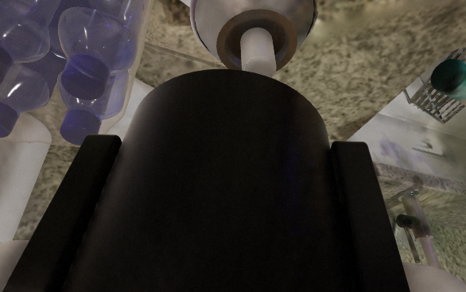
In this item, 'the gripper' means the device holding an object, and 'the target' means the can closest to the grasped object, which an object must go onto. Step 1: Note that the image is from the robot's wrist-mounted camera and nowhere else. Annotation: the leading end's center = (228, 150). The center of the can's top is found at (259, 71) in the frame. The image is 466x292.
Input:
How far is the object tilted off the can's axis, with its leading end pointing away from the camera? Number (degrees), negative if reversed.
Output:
7
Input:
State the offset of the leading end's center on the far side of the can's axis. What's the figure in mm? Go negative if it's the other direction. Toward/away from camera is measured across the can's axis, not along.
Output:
-5.7
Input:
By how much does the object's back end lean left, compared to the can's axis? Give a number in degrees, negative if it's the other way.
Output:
5
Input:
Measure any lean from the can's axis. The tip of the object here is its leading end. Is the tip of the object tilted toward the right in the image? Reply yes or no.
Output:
yes
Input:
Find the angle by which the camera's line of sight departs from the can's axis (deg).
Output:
42°
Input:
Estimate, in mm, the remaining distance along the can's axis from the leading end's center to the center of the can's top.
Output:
36.1 mm
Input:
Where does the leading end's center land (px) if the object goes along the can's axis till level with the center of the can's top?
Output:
(227, 60)
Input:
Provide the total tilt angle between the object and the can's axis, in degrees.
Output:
8°
